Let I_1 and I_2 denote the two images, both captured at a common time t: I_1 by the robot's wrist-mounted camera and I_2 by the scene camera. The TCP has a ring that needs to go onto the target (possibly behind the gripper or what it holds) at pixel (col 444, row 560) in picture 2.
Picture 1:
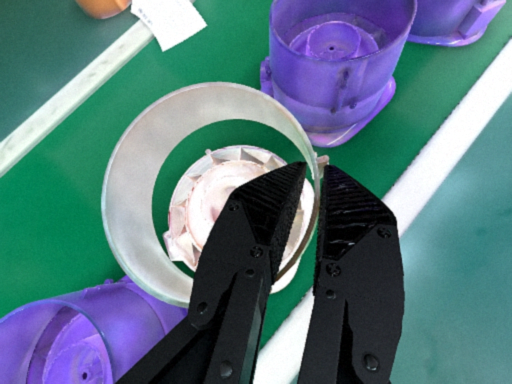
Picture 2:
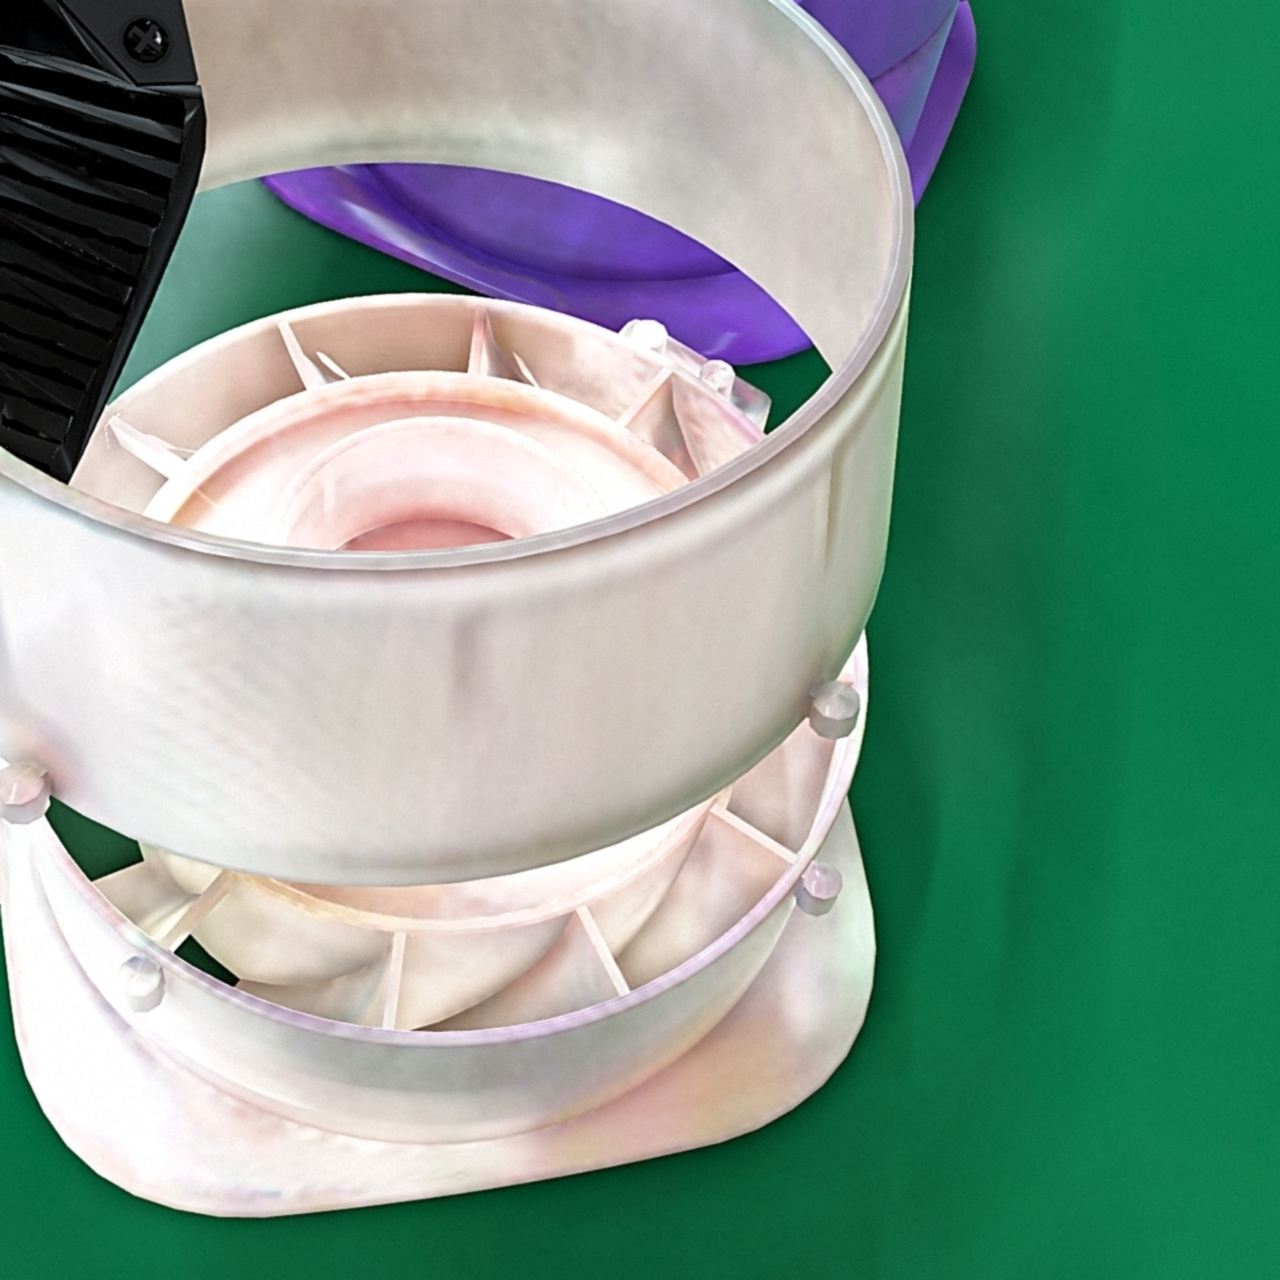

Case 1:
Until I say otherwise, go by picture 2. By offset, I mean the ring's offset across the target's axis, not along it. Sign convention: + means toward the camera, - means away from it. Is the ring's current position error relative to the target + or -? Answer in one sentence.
The error is +.

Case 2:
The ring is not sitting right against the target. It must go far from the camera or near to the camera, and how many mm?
Far from the camera, by 0.7 mm.

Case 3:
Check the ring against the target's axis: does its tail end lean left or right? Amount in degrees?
left, 2.8°

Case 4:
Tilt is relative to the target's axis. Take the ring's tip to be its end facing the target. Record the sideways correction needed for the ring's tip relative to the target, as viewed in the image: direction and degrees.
Left, 2.8°

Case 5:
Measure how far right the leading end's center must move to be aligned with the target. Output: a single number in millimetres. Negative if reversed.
+6.7

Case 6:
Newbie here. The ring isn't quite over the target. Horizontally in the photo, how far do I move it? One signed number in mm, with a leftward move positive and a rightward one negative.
-6.7 mm

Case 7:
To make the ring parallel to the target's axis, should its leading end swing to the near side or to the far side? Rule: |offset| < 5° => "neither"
far side

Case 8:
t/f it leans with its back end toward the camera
false
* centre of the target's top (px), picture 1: (228, 203)
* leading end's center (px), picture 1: (228, 198)
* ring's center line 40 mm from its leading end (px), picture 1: (207, 189)
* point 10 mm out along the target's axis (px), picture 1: (225, 199)
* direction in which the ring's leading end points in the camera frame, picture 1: [0.18, 0.16, 0.97]
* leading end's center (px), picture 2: (398, 469)
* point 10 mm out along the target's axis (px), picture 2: (447, 519)
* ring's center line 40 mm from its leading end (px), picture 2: (391, 229)
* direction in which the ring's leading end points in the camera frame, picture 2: [-0.07, 0.62, 0.78]
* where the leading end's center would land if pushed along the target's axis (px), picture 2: (395, 561)
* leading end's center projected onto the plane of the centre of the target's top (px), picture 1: (236, 206)

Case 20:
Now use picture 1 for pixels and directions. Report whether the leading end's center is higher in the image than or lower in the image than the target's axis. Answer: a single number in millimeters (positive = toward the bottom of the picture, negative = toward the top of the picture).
+2.8

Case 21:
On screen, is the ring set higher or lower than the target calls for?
lower
